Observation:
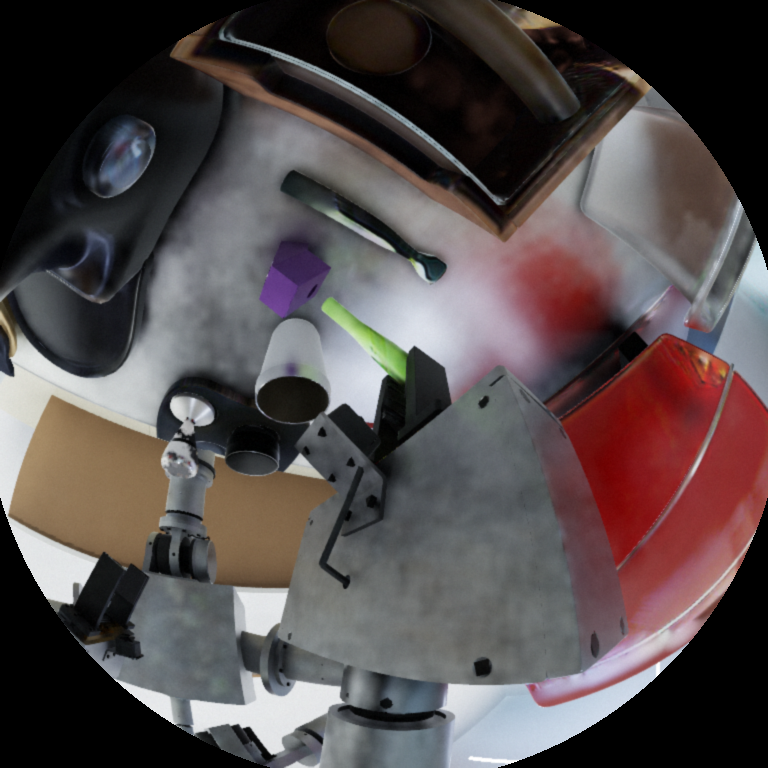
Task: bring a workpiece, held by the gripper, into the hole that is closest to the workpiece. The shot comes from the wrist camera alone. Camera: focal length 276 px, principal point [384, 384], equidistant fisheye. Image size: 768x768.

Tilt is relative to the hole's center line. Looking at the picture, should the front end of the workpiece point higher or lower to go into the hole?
lower
